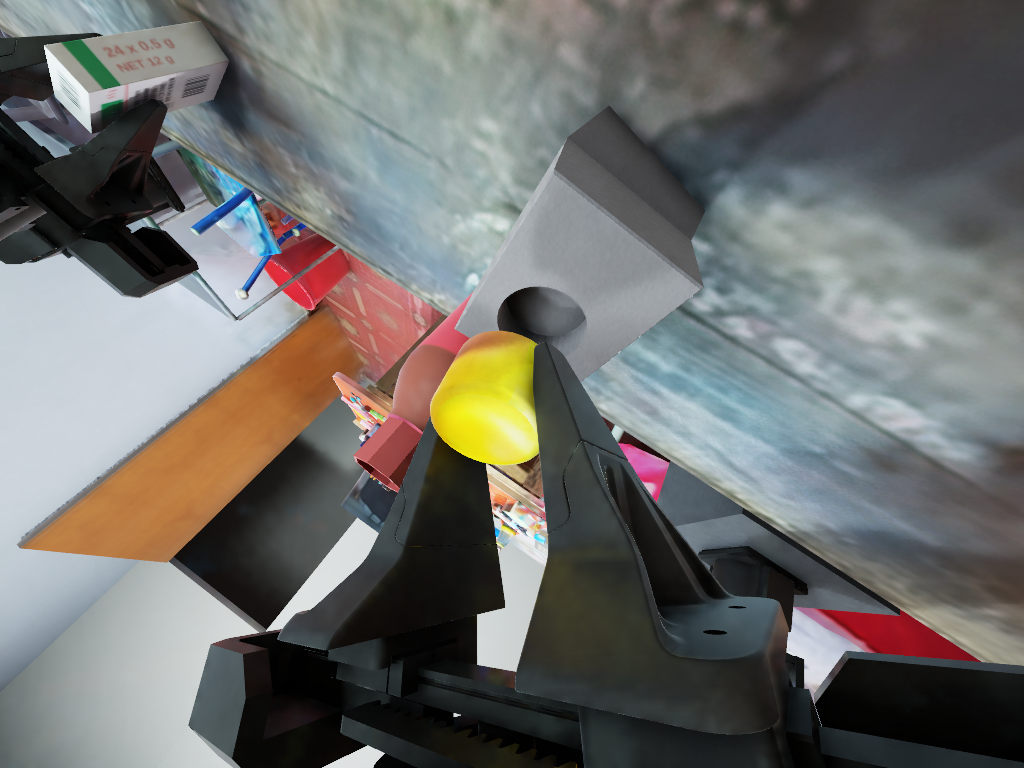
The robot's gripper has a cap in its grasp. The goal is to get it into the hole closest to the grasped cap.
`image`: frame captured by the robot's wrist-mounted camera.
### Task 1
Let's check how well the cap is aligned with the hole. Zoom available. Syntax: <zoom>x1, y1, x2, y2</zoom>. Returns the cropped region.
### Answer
<zoom>390, 220, 640, 470</zoom>
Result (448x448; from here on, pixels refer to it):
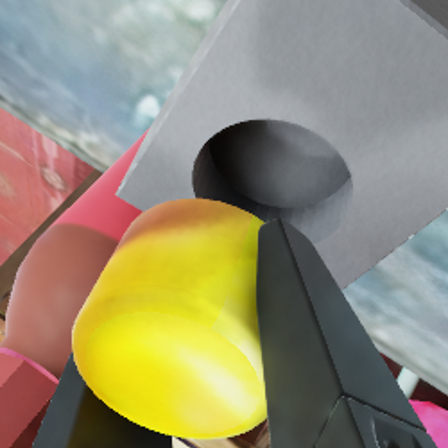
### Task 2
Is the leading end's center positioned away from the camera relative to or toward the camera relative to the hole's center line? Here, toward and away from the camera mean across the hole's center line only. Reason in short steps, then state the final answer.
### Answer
Leading end at [210, 270], hole at [270, 190]
Gap along the axis ≈ 28.2 mm
Pushed straight in, it lands at [240, 178]
Its miss has a component of 3.3 px toward the camera
Scale that way ≈ 3.67 px/mm
Offset = 3.3 / 3.67 = 0.9 mm
Final answer: toward
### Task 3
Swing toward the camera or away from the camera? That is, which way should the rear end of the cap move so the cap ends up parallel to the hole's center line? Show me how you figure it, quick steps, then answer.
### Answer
If it were straight, the cap would be seen about 48° from end-on
It's seen about 42° from end-on
Its rear end leans 48 - 42 = 6° toward the camera, so its leading end points away from the camera
Final answer: away
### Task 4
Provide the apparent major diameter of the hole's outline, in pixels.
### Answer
163 px
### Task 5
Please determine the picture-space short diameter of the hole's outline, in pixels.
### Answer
128 px
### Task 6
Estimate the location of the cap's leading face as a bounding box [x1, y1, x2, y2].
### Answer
[126, 194, 299, 333]
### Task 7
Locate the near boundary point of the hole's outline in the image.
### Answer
[292, 122]
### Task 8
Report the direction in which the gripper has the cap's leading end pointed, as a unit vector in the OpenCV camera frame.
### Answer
[0.22, -0.66, 0.72]
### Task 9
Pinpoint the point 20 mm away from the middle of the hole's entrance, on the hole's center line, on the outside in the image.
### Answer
[254, 254]
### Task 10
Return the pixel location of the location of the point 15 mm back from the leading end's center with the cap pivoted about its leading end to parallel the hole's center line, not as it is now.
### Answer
[191, 333]
